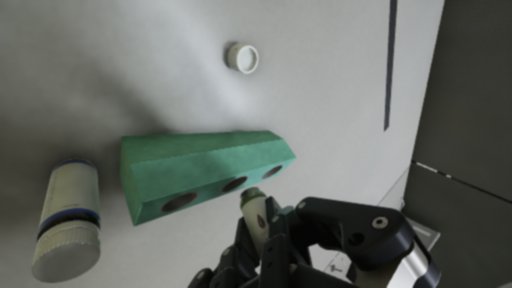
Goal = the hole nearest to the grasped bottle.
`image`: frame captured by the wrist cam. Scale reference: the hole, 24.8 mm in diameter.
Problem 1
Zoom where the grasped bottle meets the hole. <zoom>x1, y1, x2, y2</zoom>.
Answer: <zoom>200, 150, 310, 260</zoom>
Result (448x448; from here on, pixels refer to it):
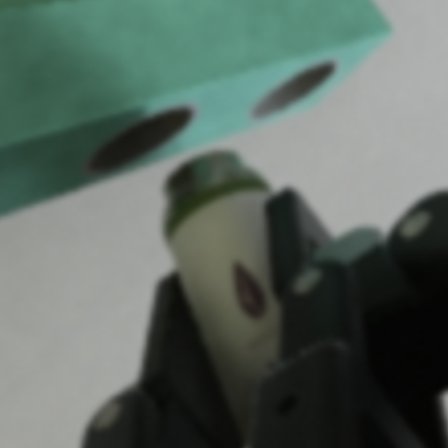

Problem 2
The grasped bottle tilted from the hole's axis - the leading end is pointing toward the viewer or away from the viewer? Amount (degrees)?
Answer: 19.0° away

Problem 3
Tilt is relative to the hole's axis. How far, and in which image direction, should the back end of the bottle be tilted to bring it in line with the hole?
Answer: 4.6° to the right

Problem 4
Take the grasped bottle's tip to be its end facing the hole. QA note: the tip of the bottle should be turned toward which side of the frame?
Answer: Left

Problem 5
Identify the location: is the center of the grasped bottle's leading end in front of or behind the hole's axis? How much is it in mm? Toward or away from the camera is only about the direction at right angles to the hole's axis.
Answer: Unclear from this view: probably between 2.0 mm behind and 16.0 mm behind. A closer look or another angle would help.

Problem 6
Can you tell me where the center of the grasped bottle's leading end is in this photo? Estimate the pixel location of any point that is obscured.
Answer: (203, 178)

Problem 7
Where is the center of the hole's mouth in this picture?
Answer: (142, 140)

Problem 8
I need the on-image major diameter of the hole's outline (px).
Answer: 120

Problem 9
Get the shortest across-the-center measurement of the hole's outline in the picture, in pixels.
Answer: 31

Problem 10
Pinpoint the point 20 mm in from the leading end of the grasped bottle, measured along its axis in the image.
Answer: (239, 260)

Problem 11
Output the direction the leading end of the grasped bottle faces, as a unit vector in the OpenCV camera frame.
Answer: [-0.38, -0.65, 0.66]

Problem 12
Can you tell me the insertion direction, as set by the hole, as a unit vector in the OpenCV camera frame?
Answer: [-0.49, -0.78, 0.37]

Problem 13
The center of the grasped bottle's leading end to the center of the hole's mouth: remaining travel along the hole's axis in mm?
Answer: 12.2 mm

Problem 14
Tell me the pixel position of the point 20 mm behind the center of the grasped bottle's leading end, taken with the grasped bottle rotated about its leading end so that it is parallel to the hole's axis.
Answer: (250, 264)

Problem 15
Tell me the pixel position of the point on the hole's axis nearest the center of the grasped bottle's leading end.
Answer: (169, 191)

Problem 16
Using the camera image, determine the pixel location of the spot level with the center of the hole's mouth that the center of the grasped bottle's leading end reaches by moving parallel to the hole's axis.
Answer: (176, 129)

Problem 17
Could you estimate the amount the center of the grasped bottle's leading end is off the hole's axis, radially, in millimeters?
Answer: 9.6
